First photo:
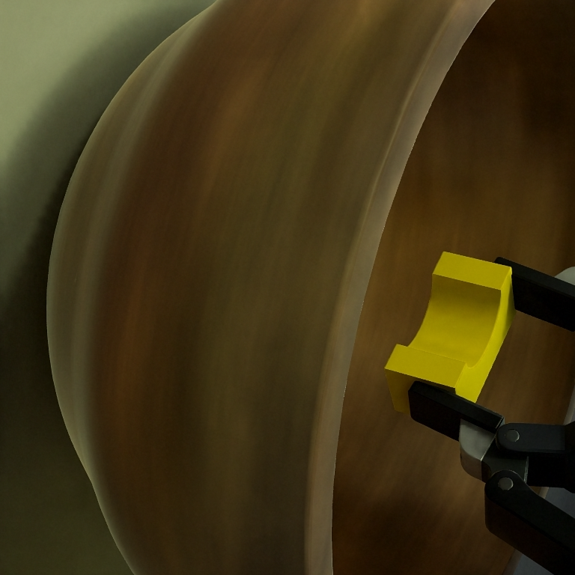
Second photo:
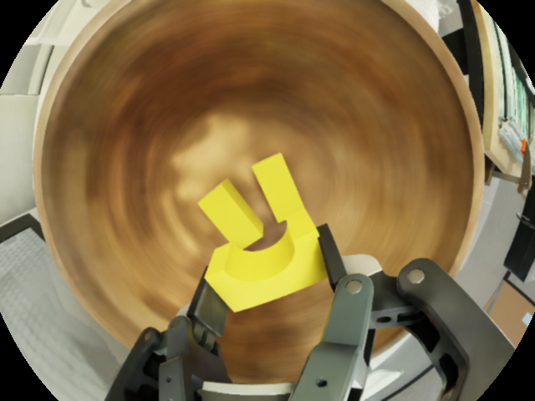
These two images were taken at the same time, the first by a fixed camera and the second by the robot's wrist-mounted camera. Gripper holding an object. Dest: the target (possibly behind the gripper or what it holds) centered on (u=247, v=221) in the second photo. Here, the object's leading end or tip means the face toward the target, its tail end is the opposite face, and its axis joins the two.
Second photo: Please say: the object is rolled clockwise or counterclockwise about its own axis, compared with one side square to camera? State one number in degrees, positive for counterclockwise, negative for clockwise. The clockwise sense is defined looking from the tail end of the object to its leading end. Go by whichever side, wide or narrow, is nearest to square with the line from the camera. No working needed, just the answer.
23

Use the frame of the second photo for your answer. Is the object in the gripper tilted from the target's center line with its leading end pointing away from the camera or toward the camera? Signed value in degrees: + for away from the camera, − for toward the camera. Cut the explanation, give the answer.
-1
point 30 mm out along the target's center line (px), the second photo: [242, 244]
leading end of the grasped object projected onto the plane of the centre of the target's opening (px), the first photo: [402, 325]
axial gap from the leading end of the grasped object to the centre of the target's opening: 7.2 mm
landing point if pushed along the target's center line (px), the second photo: [268, 242]
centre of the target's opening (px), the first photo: [389, 304]
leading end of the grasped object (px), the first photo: [418, 330]
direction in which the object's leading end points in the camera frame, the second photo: [-0.03, -0.31, 0.95]

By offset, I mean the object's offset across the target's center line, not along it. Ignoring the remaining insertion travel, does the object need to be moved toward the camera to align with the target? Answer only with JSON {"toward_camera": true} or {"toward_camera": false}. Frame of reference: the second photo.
{"toward_camera": true}

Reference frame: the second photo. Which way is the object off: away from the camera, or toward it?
away
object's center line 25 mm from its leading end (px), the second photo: [270, 273]
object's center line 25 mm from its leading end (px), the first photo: [477, 345]

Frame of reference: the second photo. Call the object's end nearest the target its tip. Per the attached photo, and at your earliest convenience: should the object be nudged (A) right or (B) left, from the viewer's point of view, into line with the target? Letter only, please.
B

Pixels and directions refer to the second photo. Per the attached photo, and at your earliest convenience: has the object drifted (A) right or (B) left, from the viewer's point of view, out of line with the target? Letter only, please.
A
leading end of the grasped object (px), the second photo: [268, 248]
